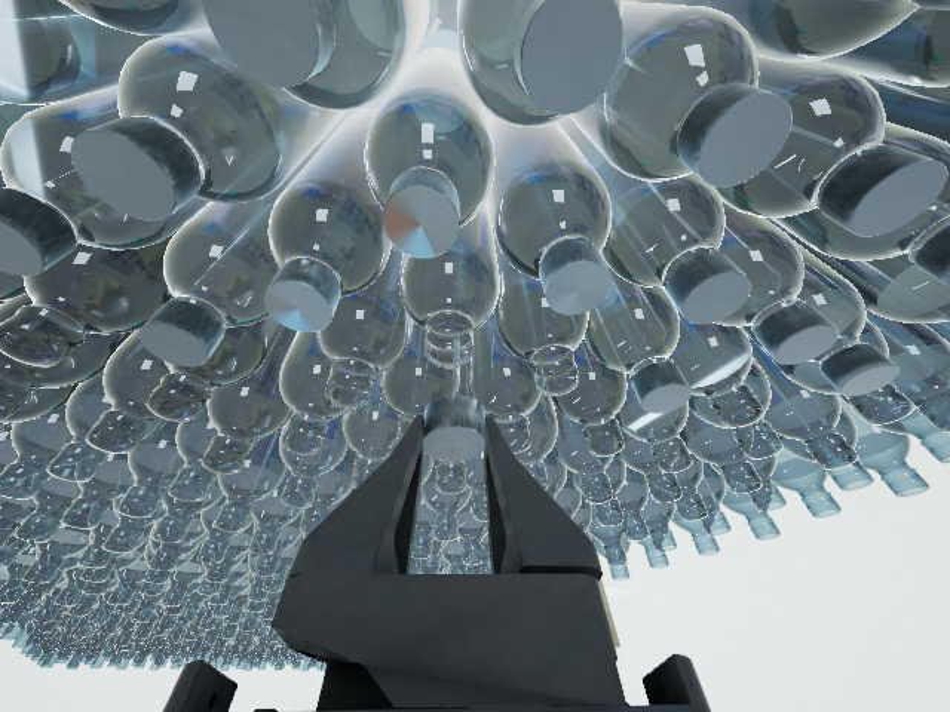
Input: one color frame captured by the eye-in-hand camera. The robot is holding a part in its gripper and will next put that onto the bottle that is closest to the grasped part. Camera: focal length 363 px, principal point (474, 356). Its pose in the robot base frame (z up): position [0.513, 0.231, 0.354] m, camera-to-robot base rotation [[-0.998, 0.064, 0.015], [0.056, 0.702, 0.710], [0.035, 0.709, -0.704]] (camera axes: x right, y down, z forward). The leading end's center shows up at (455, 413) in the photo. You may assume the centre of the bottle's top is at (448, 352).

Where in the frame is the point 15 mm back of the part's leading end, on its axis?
(454, 441)
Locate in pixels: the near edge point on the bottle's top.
(448, 334)
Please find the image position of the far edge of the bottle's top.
(448, 368)
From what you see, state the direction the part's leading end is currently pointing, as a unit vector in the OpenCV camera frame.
[-0.02, -0.71, 0.71]
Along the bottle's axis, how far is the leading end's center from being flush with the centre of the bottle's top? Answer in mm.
31.3 mm
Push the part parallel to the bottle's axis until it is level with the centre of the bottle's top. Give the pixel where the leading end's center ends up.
(455, 364)
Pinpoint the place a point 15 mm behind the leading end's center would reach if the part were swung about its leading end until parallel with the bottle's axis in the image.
(454, 441)
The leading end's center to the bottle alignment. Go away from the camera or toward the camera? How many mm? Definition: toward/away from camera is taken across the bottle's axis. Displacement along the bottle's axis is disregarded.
toward, 8.9 mm
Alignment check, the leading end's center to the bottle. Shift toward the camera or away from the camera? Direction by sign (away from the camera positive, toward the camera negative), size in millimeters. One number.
-8.9
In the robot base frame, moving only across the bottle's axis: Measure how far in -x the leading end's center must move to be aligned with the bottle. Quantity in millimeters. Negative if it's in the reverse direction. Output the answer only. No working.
-2.6
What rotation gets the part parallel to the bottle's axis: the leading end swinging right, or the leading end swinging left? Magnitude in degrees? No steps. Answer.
left, 1.0°
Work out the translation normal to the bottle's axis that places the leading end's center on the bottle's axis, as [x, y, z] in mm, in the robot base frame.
[2.6, -9.2, 0.0]
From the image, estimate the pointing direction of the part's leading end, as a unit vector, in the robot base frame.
[-0.02, 0.01, -1.00]
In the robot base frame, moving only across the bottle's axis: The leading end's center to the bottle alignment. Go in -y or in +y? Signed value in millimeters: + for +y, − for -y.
-9.2
